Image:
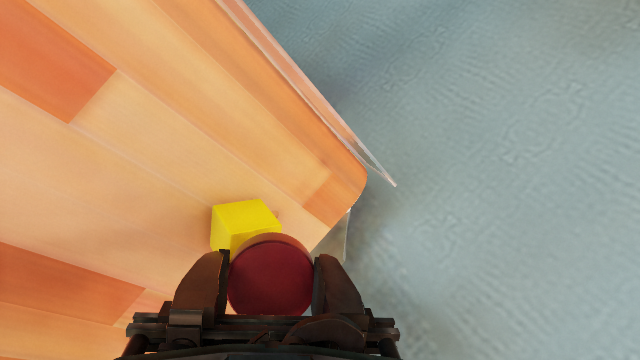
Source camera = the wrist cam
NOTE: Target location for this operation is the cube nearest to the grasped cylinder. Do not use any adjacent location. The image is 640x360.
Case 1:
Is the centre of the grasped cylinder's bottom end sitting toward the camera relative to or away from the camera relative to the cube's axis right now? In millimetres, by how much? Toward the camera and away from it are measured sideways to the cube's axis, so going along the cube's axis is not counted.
toward, 2 mm
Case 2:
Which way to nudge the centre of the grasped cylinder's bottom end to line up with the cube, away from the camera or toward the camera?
away
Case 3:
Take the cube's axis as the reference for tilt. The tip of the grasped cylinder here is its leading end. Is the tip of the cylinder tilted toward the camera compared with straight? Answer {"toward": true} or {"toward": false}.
{"toward": false}
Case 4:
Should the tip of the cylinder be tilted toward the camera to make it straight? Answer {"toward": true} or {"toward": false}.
{"toward": true}
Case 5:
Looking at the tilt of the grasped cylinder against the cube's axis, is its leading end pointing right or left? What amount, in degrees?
right, 12°
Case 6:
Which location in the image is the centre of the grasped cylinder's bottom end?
(271, 272)
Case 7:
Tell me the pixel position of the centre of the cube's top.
(255, 251)
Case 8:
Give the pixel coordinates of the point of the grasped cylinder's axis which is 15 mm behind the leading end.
(271, 284)
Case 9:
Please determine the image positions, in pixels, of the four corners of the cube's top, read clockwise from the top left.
(231, 235), (283, 225), (276, 266), (226, 278)
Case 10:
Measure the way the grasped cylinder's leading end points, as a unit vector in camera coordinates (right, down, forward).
[-0.12, -0.13, 0.98]
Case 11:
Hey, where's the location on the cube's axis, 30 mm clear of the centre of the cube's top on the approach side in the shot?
(280, 289)
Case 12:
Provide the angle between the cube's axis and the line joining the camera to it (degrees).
47°
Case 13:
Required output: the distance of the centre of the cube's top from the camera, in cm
21.4 cm
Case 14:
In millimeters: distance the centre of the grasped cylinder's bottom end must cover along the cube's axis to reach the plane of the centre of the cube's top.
20 mm
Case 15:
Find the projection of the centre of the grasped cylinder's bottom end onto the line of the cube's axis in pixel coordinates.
(271, 276)
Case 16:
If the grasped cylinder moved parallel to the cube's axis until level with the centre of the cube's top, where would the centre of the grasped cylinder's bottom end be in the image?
(255, 247)
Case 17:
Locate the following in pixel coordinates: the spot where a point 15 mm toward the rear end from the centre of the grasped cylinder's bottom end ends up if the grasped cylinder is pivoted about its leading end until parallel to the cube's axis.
(285, 292)
